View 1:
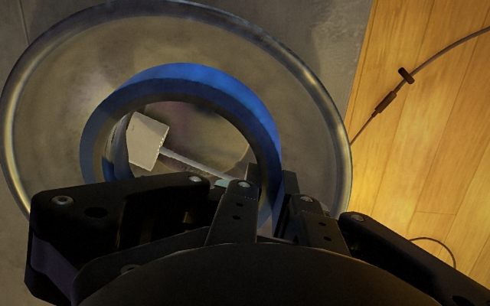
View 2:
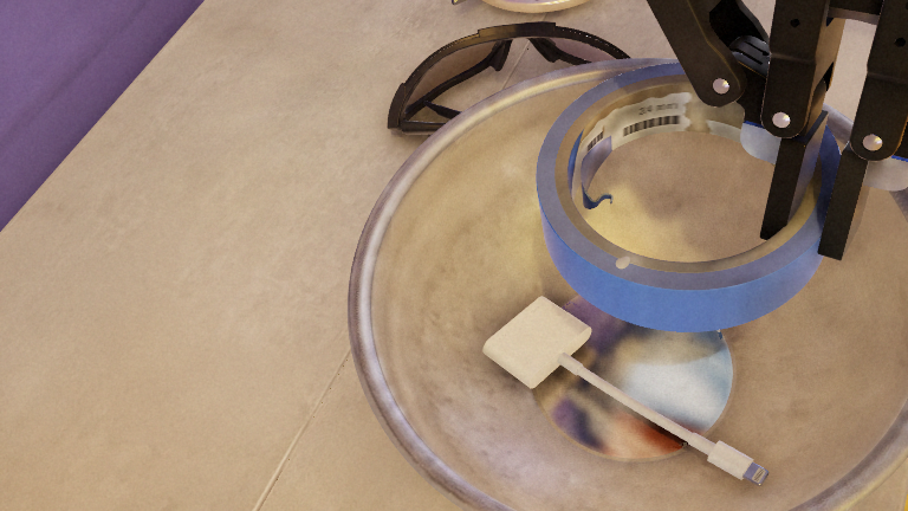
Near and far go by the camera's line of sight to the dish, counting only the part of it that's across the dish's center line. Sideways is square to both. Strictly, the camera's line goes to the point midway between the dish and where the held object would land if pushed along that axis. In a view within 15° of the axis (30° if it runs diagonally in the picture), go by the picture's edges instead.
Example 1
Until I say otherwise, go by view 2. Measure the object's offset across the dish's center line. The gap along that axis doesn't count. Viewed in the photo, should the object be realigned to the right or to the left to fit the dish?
Left
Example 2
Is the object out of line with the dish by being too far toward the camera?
No
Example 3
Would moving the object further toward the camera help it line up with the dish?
Yes
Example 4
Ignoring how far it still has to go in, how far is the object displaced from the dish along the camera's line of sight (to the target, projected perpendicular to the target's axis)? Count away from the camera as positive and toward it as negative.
+21.0 mm
